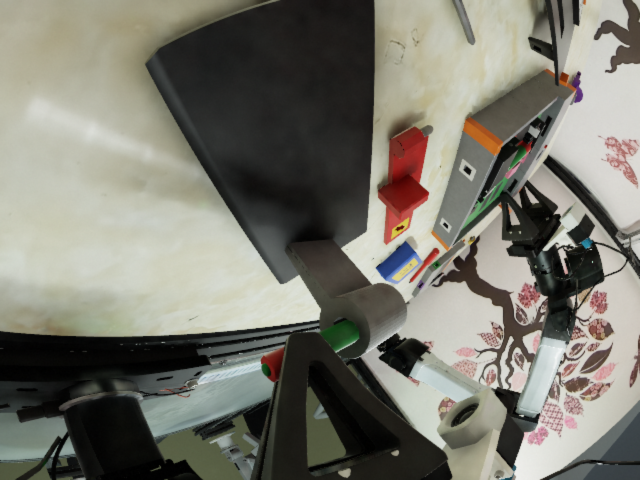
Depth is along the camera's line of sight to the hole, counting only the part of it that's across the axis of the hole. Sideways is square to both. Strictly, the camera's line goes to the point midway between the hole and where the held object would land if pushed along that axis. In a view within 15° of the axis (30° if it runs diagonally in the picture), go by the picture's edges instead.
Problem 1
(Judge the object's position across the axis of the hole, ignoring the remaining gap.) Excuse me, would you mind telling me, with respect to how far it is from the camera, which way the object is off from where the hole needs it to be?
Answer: Too near the camera
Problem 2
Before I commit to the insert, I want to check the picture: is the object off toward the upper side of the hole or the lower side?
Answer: It's off toward the lower side in the picture.
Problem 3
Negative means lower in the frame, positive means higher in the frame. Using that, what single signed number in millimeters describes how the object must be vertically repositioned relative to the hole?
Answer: +2.8 mm
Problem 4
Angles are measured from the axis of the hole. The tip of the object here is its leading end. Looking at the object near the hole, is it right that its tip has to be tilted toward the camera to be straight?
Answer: No
